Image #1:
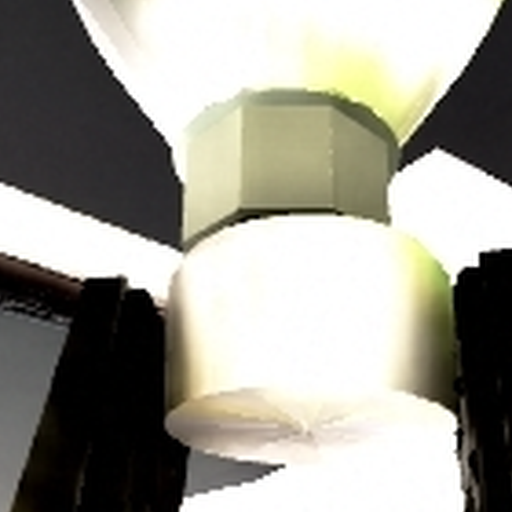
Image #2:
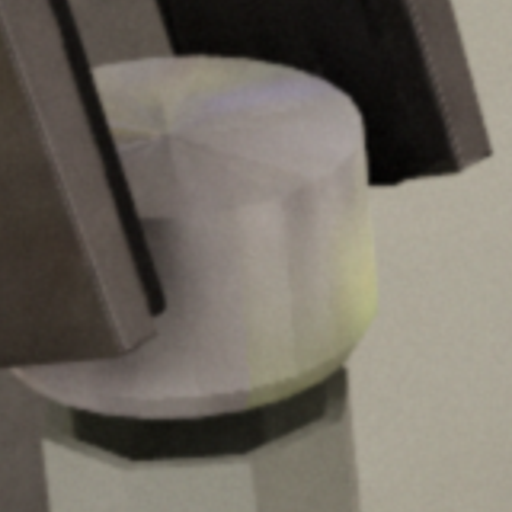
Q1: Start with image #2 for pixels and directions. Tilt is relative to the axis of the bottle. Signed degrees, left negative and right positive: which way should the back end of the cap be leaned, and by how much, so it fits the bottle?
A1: -2°
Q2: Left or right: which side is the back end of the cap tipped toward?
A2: Right
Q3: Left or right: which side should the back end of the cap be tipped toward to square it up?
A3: Left
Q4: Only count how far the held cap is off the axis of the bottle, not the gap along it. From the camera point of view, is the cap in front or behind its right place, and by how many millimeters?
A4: Behind, 4.1 mm
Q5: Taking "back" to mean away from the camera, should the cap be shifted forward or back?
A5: forward
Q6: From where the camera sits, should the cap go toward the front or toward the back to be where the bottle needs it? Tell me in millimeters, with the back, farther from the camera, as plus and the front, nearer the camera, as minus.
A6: -4.1 mm
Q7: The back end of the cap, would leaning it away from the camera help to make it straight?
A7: Yes
